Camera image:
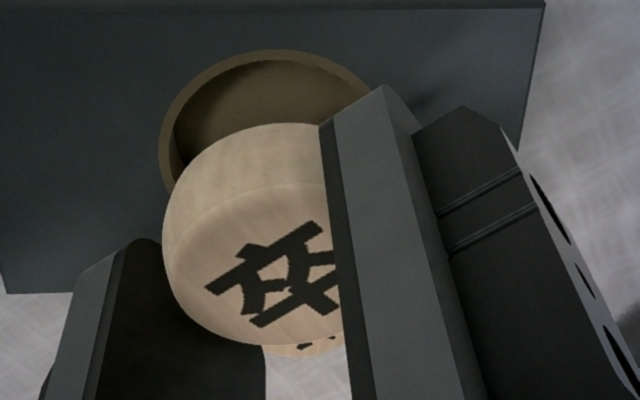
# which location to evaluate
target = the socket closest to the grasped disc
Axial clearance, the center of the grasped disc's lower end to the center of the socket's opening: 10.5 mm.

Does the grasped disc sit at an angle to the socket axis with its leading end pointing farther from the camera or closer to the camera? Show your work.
If it were straight, the grasped disc would be seen about 35° from end-on
It's seen about 44° from end-on
Its rear end leans 44 - 35 = 9° farther from the camera, so its leading end points closer to the camera
Final answer: Closer
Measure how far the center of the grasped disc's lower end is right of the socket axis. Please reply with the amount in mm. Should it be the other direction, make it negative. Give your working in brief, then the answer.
Leading end at [281, 203], socket at [277, 158]
Gap along the axis ≈ 10.5 mm
Pushed straight in, it lands at [278, 152]
Its miss has a component of 1.6 px right
Scale that way ≈ 8.46 px/mm
Offset = 1.6 / 8.46 = 0.2 mm
Final answer: 0.2
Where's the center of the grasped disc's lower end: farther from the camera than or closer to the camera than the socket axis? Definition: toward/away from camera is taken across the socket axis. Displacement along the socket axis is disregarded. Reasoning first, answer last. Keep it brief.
Leading end at [281, 203], socket at [277, 158]
Gap along the axis ≈ 10.5 mm
Pushed straight in, it lands at [278, 152]
Its miss has a component of 6.3 px closer to the camera
Scale that way ≈ 7.24 px/mm
Offset = 6.3 / 7.24 = 0.9 mm
Final answer: Closer
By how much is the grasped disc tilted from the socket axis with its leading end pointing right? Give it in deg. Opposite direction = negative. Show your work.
Leading end at [281, 203]
10 mm back along its center line: [290, 274]
If it were straight, that would be at [284, 262]
The difference has a component of 5.8 px right
At about 10.35 px/mm, that's 5.8 / 10.35 = 0.6 mm
Its rear end leans asin(0.6 / 10) = 3° that way, so its leading end points left
Final answer: -3
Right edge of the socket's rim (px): [383, 153]
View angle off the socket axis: 31 deg
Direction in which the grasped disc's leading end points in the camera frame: [-0.13, -0.69, 0.71]
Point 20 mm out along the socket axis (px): [282, 265]
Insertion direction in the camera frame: [-0.07, -0.57, 0.82]
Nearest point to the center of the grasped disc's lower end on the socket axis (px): [279, 209]
